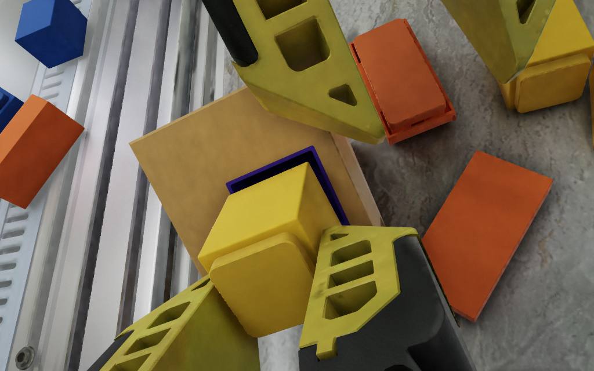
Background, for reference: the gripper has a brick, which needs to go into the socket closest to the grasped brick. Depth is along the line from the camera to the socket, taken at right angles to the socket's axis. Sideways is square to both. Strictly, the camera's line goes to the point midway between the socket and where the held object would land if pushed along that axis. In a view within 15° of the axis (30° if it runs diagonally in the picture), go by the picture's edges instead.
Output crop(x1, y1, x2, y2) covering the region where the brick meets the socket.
crop(200, 90, 450, 340)
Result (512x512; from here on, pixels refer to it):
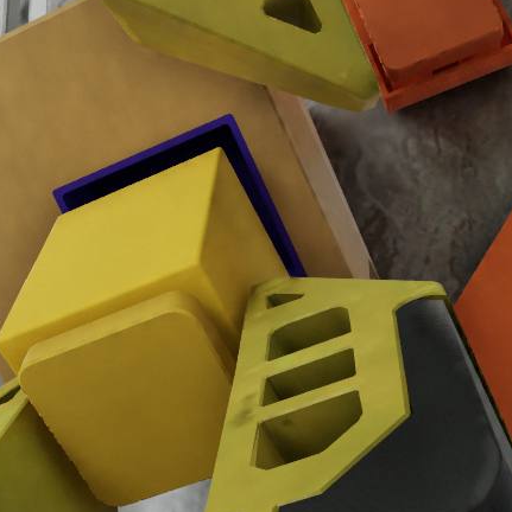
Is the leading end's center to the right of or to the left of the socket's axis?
Right
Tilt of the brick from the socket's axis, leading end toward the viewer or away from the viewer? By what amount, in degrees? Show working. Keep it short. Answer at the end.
Leading end at [180, 257]
30 mm back along its center line: [156, 357]
If it were straight, that would be at [145, 328]
The difference has a component of 22.7 px away from the viewer
At about 6.22 px/mm, that's 22.7 / 6.22 = 3.6 mm
Its tail end leans asin(3.6 / 30) = 7° that way, so its leading end points toward the viewer
Final answer: Toward, 7°
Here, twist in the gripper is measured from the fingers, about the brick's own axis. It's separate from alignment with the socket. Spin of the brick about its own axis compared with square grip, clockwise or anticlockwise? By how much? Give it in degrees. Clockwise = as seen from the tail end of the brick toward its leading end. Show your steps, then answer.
Across its leading end, its midline runs from [101, 289] to [262, 224]
Square in the fingers, that would run from [100, 288] to [263, 225]
So it's rolled about 1° anticlockwise
Final answer: Anticlockwise, 1°
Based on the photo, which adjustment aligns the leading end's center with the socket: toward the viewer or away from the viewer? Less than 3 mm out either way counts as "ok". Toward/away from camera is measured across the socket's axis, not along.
ok
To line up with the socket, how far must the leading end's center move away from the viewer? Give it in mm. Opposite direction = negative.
-1.5
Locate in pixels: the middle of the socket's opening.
[182, 242]
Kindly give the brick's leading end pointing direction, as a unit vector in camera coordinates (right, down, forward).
[0.10, -0.43, 0.90]
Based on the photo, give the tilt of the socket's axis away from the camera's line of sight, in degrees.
21°
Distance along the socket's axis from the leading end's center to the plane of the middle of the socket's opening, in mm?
3.0 mm
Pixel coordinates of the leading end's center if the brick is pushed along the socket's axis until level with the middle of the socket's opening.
[182, 251]
